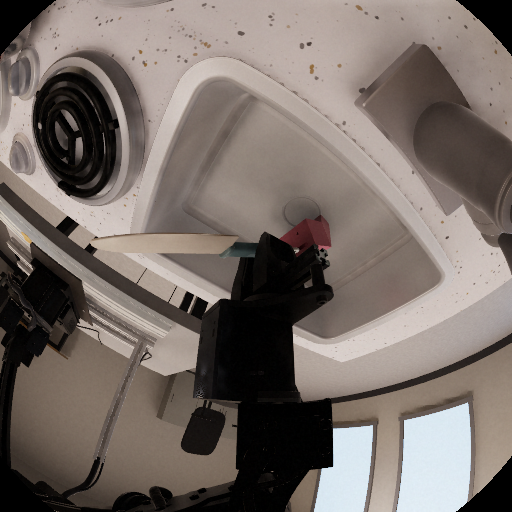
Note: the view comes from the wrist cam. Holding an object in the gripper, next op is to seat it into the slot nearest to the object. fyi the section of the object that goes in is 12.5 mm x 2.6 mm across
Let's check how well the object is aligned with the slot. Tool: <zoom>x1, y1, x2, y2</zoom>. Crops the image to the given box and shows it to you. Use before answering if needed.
<zoom>250, 220, 350, 320</zoom>
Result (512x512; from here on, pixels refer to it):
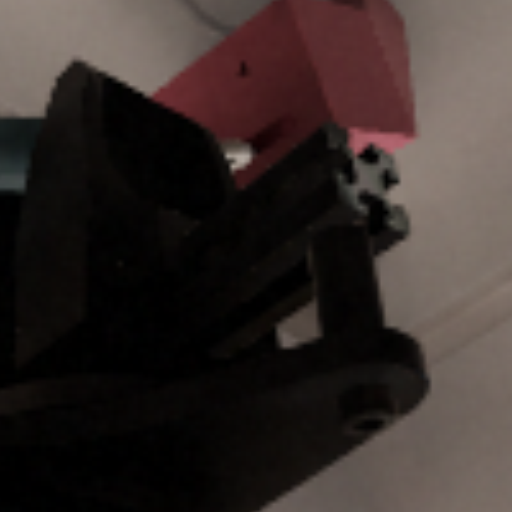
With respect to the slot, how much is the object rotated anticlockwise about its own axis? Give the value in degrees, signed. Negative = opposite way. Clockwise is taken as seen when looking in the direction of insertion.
-5
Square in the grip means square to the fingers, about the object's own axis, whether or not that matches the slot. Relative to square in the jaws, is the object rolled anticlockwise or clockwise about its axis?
clockwise
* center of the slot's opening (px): (267, 137)
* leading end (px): (239, 160)
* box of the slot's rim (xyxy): [239, 113, 295, 160]
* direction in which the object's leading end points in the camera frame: [0.78, 0.01, 0.63]
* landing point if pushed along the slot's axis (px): (264, 162)
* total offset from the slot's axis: 4.3 mm
